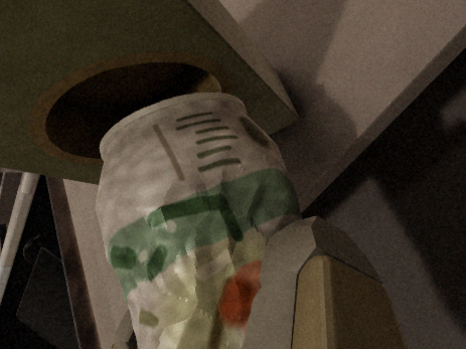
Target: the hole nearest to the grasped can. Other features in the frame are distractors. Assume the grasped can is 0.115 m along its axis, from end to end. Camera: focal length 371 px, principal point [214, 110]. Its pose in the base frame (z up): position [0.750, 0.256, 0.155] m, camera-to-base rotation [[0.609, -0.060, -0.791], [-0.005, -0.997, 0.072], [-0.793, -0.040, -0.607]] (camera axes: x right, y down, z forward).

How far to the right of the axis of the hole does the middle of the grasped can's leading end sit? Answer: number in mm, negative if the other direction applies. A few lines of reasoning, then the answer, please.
Leading end at [174, 131], hole at [139, 117]
Gap along the axis ≈ 10.5 mm
Pushed straight in, it lands at [167, 107]
Its miss has a component of 29.5 px right
Scale that way ≈ 2.64 px/mm
Offset = 29.5 / 2.64 = 11.2 mm
So: 11.2
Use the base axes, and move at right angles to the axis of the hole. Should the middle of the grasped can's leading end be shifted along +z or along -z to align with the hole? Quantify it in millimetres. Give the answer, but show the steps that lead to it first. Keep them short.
Move right ≈ -11.2 mm, along [0.47, 0.28, -0.84]
Move to the far side ≈ 1.2 mm, along [-0.72, -0.43, -0.55]
z: -11.2 × -0.84 + 1.2 × -0.55 = 8.7 mm
So: +z, 8.7 mm
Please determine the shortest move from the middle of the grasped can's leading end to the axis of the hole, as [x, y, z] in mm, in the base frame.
[-6.1, -3.6, 8.7]
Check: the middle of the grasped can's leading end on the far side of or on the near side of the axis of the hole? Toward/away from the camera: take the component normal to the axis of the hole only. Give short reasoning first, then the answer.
Leading end at [174, 131], hole at [139, 117]
Gap along the axis ≈ 10.5 mm
Pushed straight in, it lands at [167, 107]
Its miss has a component of 1.6 px to the near side
Scale that way ≈ 1.32 px/mm
Offset = 1.6 / 1.32 = 1.2 mm
So: Near side
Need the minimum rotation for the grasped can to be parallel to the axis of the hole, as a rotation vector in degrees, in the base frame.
[-2, -1, 3]
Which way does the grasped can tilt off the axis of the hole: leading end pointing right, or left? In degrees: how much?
0°
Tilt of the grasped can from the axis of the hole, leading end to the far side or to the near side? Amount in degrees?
Near side, 4°
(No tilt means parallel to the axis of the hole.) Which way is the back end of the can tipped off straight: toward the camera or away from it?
The back end is tipped away from the camera.
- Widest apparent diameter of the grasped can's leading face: 151 px
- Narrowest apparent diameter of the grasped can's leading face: 58 px
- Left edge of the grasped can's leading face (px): [101, 153]
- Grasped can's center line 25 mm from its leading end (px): [195, 195]
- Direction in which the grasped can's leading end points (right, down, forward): [-0.32, -0.86, 0.40]
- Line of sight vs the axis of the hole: 60°
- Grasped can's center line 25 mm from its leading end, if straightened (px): [194, 193]
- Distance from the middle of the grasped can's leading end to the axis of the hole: 11.2 mm
